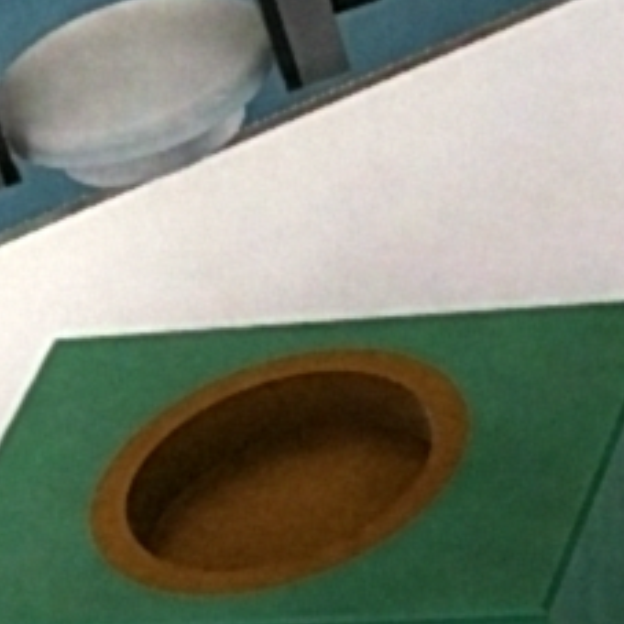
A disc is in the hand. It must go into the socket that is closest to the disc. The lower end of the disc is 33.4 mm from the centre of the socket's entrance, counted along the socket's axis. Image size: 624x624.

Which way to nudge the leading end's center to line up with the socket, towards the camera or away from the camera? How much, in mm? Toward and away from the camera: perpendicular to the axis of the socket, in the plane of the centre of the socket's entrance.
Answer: towards, 14 mm
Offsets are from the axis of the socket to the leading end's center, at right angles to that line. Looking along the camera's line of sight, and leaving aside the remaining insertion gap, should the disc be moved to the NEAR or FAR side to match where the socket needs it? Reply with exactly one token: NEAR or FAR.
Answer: NEAR
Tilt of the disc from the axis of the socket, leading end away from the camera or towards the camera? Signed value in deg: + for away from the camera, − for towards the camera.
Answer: -2.8
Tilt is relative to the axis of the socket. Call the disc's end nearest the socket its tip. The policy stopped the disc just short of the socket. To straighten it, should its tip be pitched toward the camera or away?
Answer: Its tip should be pitched away from the camera.
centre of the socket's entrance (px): [278, 468]
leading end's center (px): [152, 134]
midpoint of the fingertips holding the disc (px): [124, 46]
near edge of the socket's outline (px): [310, 553]
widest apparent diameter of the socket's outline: 322 px
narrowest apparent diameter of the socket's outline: 177 px
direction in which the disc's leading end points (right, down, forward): [0.29, 0.83, 0.48]
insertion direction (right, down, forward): [0.30, 0.80, 0.53]
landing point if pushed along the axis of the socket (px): [251, 397]
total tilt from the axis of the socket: 3.0°
